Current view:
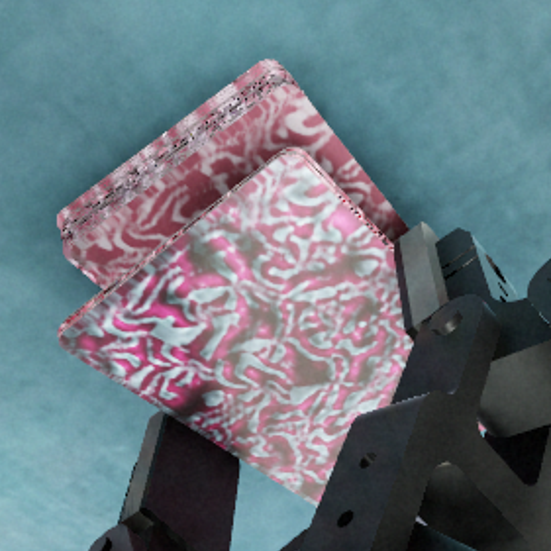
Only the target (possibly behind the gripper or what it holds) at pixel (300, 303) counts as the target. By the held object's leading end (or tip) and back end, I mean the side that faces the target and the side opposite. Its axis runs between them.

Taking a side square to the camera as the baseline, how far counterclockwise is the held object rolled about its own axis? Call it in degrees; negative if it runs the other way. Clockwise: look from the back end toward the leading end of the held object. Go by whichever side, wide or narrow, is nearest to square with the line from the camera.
27
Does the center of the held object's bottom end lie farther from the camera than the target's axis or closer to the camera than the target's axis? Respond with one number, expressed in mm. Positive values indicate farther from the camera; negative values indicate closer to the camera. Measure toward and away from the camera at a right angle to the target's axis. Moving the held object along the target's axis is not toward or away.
-0.5
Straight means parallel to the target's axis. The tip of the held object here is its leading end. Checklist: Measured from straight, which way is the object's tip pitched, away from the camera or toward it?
The tip is pitched 3° toward the camera.
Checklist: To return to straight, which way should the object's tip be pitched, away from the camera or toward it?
The tip should be pitched 3° away from the camera.
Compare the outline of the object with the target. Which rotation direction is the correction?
Clockwise
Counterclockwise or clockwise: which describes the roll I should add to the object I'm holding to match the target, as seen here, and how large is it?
Clockwise, 3°.
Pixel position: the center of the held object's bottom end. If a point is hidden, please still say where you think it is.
(315, 363)
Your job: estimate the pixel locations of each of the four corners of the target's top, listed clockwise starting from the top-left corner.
(58, 252), (291, 74), (503, 347), (307, 463)
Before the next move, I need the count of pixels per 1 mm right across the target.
4.5
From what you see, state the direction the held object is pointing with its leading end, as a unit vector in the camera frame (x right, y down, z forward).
[-0.15, -0.71, 0.69]
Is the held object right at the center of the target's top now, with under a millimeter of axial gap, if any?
no
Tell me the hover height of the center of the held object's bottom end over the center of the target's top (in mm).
20.7 mm
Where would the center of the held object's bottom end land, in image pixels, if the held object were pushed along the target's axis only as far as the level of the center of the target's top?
(299, 302)
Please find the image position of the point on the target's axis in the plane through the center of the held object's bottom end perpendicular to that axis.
(316, 365)
